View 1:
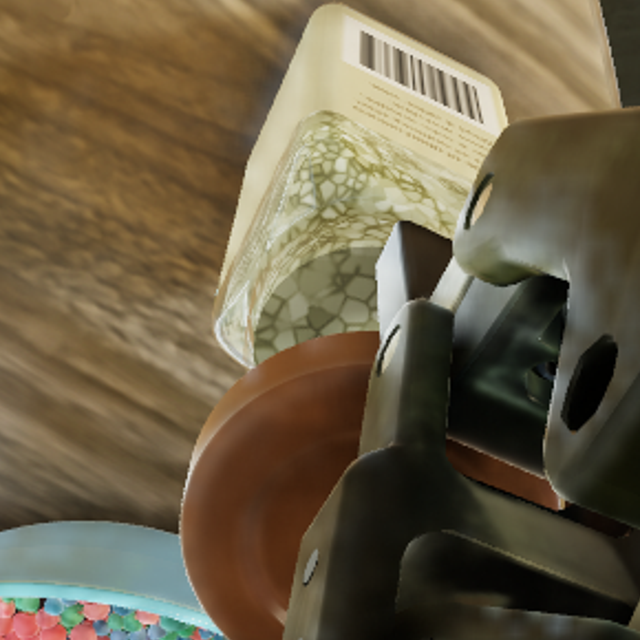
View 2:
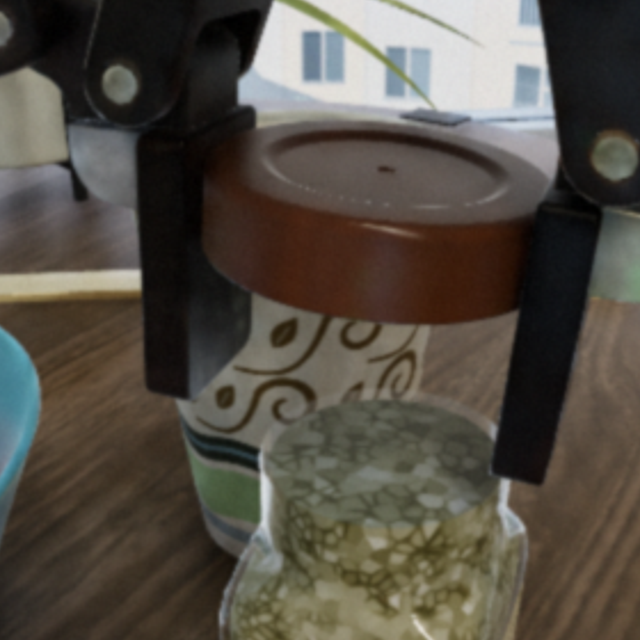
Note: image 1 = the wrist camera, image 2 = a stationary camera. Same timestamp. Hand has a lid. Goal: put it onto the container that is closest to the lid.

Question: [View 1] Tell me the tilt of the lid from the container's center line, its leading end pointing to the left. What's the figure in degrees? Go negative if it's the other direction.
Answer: +1
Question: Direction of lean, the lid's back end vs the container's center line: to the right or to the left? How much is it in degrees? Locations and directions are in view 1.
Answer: Right, 1°
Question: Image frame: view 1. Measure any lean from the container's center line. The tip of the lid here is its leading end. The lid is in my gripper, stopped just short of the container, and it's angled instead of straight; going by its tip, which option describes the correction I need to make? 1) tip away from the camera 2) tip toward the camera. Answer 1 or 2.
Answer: 2
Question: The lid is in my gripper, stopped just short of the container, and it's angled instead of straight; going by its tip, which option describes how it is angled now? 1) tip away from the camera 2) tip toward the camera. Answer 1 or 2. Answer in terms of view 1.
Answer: 1
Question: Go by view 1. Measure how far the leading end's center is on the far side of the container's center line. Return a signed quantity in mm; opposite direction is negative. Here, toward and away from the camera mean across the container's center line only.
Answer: +2
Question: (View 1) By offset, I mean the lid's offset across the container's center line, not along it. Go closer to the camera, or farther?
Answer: Closer.
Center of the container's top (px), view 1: (371, 360)
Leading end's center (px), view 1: (369, 497)
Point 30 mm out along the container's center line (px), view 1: (371, 478)
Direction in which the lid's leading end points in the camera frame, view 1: [-0.06, -0.50, 0.87]
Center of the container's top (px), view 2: (387, 449)
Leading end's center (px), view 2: (377, 249)
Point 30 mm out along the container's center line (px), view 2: (393, 257)
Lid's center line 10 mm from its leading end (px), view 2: (385, 176)
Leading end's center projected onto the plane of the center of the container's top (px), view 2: (372, 449)
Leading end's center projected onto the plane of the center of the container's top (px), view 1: (369, 373)
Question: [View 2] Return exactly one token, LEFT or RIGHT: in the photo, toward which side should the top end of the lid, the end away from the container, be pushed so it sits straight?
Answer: LEFT
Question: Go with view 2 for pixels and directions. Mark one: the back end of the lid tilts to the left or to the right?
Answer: right
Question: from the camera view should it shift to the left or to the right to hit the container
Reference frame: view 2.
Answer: to the right
